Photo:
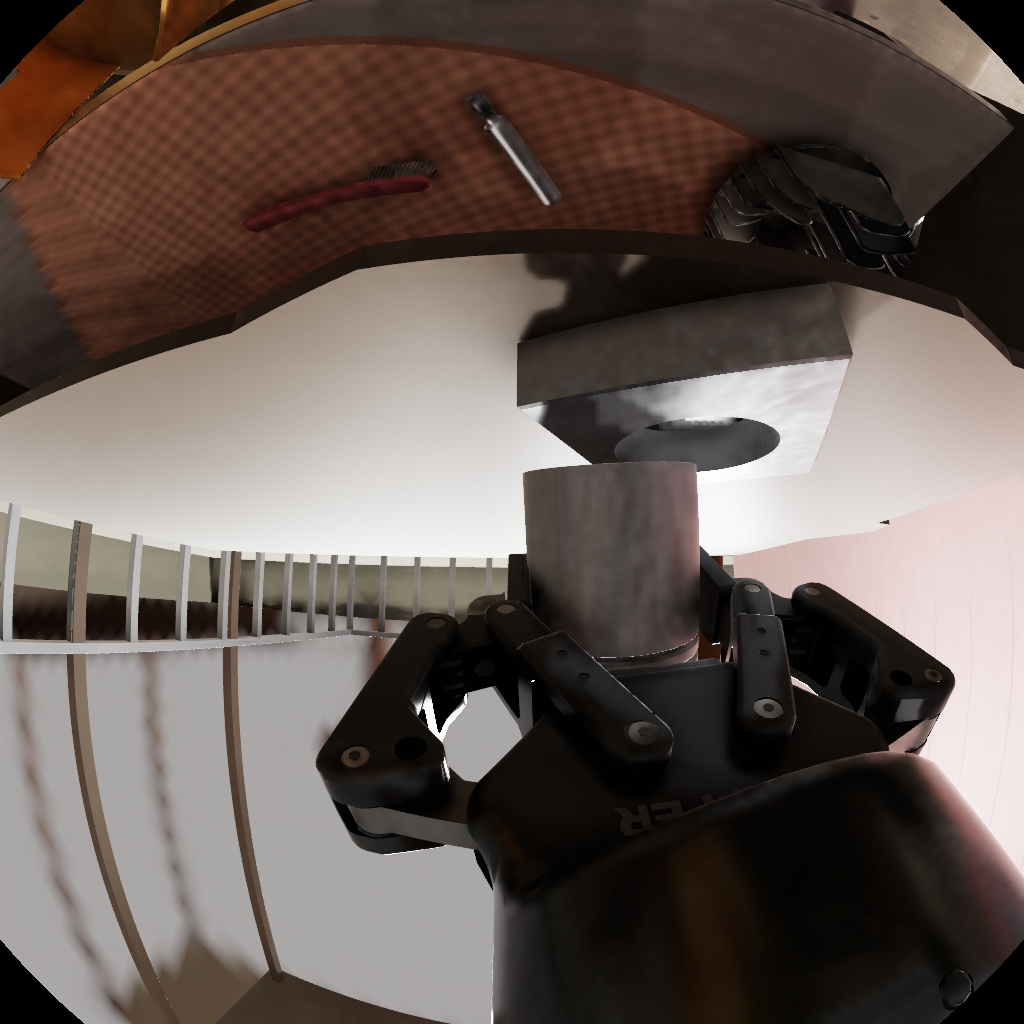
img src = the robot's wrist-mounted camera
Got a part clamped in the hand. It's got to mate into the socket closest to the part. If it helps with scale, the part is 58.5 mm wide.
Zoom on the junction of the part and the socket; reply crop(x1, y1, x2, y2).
crop(240, 220, 870, 850)
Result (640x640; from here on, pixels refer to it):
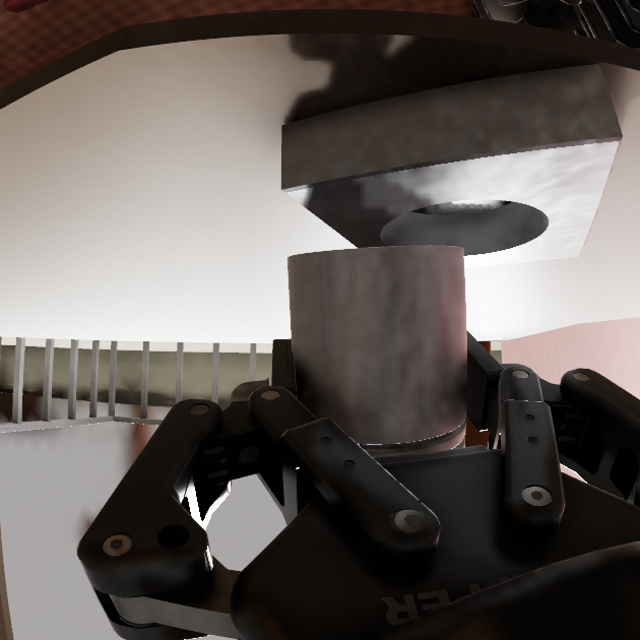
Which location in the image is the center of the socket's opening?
(465, 232)
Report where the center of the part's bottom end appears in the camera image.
(375, 252)
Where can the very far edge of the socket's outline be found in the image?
(460, 256)
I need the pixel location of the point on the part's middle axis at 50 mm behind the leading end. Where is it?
(380, 401)
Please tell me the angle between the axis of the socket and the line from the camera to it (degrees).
72°
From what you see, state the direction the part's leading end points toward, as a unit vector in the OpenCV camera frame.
[-0.05, -1.00, -0.03]
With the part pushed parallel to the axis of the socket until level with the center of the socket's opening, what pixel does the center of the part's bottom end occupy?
(374, 230)
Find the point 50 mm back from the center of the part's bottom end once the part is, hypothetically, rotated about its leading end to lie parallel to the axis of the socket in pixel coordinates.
(377, 406)
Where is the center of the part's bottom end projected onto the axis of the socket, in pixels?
(467, 254)
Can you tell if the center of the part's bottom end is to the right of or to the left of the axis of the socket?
left
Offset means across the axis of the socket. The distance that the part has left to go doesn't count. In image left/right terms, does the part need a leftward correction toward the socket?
No
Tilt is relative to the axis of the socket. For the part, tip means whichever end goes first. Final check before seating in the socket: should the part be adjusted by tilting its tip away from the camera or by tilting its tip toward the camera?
It should be adjusted by tilting its tip 13° away from the camera.
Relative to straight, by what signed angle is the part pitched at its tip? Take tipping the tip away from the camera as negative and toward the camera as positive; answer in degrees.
+13°
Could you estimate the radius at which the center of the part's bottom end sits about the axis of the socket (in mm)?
32 mm
